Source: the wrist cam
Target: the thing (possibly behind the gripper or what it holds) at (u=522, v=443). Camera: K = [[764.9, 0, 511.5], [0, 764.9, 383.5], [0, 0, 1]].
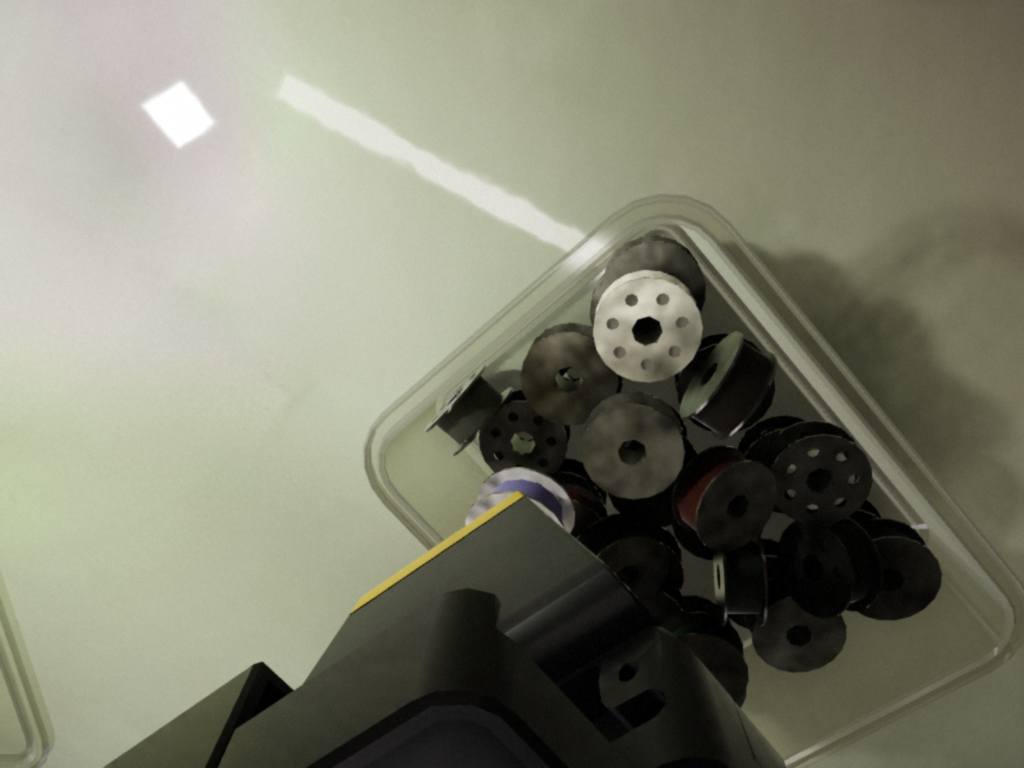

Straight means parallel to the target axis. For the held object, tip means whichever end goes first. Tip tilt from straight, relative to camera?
12° toward the camera.
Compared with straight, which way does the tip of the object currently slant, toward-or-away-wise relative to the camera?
Toward the camera
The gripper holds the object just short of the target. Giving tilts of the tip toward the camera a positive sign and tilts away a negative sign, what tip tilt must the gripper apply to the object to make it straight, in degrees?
-12°
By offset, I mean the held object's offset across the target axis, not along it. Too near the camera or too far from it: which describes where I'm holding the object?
Too far from it.
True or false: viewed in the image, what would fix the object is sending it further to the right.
False
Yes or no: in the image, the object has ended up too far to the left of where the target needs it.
No
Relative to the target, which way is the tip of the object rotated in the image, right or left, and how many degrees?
Right, 4 degrees
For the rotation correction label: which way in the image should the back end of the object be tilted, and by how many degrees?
Right, 4°
